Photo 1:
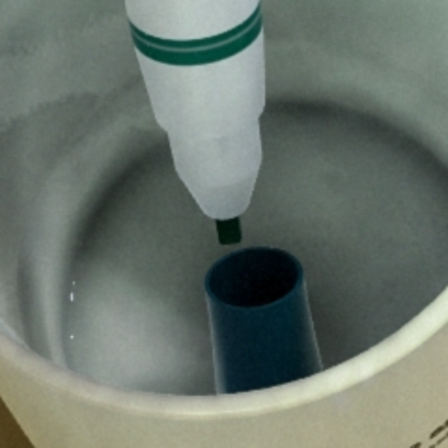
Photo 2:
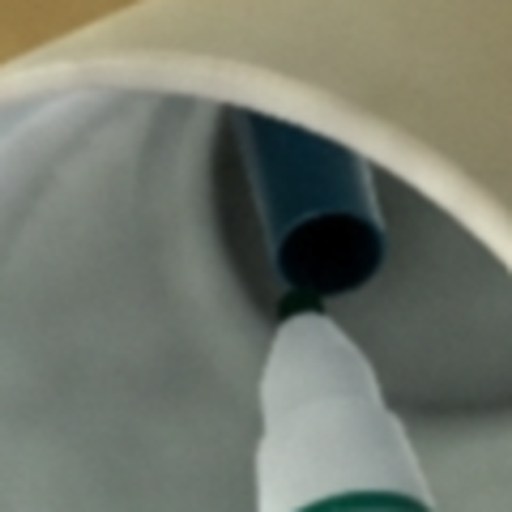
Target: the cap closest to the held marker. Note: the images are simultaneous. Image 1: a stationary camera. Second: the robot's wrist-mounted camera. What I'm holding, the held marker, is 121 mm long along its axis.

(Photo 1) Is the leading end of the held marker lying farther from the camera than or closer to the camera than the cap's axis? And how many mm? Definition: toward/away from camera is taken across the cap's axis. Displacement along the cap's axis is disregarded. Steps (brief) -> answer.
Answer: Photo 1: leading end at (232, 243), cap at (253, 277)
Photo 2: leading end at (303, 292), cap at (329, 254)
Let g be the gap along the axis, d the offset away from photo 1's camera, and s the offset to the right in photo 1
s ≈ -2.3 mm
In photo 1 it looks 5.2 mm out along the axis: 0.78 g + 0.63 d = 5.2
In photo 2 it looks -4.0 mm across the axis (right is positive): 0.79 d - 0.61 s = -4.0
Solving: g = 12.2 mm, d = -6.8 mm
=> closer, 6.8 mm
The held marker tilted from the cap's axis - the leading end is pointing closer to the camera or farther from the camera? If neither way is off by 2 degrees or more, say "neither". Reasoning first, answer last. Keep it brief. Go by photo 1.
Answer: If it were straight, the held marker would be seen about 52° from end-on
It's seen about 52° from end-on
Its tail end leans 52 - 52 = 0°
=> neither
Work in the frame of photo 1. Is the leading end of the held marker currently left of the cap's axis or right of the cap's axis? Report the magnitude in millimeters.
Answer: left, 2.3 mm
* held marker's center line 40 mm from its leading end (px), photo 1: (195, 9)
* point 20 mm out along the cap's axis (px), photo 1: (236, 169)
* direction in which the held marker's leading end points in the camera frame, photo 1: [0.07, 0.78, 0.62]
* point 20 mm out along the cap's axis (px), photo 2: (357, 365)
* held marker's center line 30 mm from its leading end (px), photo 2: (347, 490)
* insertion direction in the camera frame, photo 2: [-0.14, -0.72, 0.68]
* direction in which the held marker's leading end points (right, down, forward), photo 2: [-0.14, -0.73, 0.67]
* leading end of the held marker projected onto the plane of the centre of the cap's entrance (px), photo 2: (288, 225)
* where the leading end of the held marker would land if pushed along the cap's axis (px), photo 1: (242, 310)
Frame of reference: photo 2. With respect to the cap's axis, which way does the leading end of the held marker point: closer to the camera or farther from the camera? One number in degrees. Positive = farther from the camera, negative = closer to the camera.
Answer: 0
